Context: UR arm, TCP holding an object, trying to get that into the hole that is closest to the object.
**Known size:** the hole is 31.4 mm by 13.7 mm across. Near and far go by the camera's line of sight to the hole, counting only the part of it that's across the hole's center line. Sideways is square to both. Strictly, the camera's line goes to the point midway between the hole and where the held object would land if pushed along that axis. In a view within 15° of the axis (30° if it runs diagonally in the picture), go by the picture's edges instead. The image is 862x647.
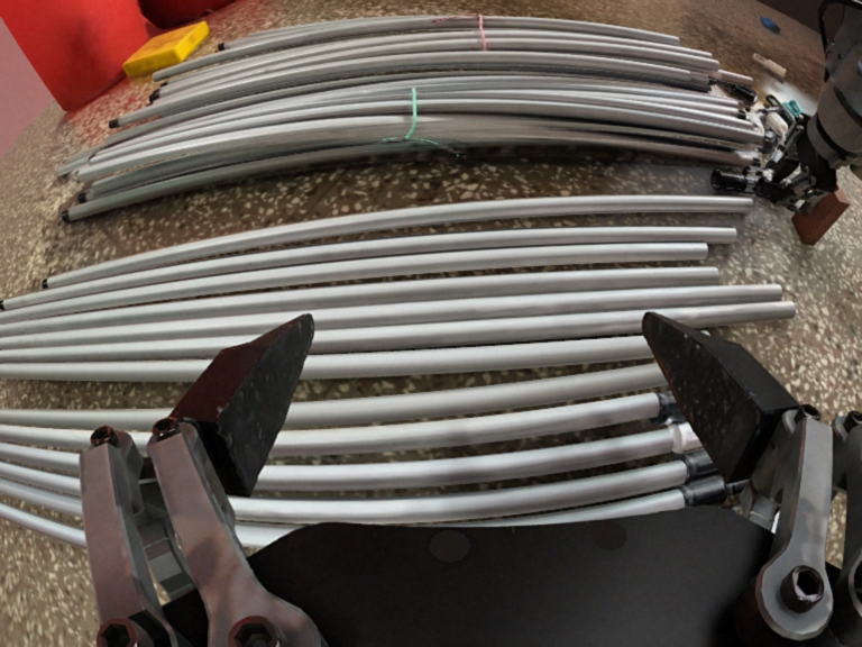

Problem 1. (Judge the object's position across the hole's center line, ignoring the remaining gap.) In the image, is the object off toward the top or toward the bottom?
Bottom

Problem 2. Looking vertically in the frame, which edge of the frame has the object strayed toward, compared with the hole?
The bottom edge

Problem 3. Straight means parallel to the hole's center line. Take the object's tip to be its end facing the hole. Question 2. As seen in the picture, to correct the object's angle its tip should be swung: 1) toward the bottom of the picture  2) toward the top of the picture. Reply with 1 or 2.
2

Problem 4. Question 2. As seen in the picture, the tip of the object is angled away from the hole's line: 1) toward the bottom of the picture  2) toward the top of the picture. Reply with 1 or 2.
1

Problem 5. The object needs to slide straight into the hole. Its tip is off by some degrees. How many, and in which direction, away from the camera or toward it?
11.4 degrees, toward the camera.

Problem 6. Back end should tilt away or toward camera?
toward

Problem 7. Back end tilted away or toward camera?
away

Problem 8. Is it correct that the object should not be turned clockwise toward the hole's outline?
No
